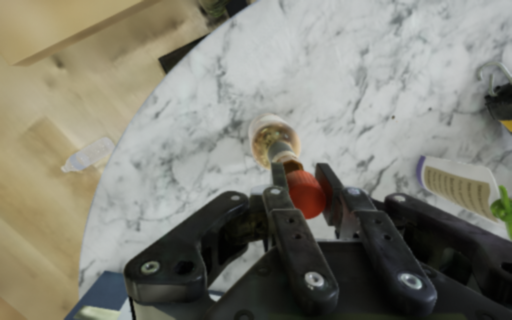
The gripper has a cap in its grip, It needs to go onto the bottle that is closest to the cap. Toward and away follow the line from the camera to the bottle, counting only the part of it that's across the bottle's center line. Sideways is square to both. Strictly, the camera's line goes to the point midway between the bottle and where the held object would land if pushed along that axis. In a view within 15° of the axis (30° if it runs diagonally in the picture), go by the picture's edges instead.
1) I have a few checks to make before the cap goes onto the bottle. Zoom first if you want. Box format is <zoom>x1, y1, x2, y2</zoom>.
<zoom>240, 140, 340, 240</zoom>
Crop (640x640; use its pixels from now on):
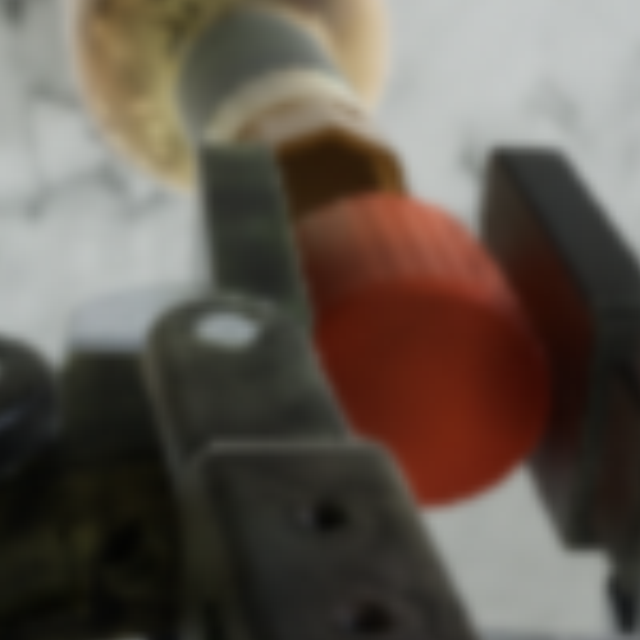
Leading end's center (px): (376, 301)
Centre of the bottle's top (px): (325, 210)
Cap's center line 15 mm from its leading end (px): (406, 382)
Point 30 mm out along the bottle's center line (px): (382, 311)
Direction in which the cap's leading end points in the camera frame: [-0.03, -0.38, 0.93]
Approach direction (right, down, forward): [-0.04, -0.25, 0.97]
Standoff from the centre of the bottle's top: 19 mm
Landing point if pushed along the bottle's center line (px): (340, 238)

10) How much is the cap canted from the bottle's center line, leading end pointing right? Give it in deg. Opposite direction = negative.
+4

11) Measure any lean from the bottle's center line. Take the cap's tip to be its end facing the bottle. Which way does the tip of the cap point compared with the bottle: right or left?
Right

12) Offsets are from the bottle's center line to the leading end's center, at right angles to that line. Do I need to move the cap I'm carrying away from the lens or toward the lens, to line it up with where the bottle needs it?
I need to move it toward the lens.

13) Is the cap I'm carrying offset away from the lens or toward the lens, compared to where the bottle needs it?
It's offset away from the lens.

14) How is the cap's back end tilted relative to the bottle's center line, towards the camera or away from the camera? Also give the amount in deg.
Away, 6 deg

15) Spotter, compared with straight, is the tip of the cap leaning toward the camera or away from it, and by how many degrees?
Toward the camera, 6°
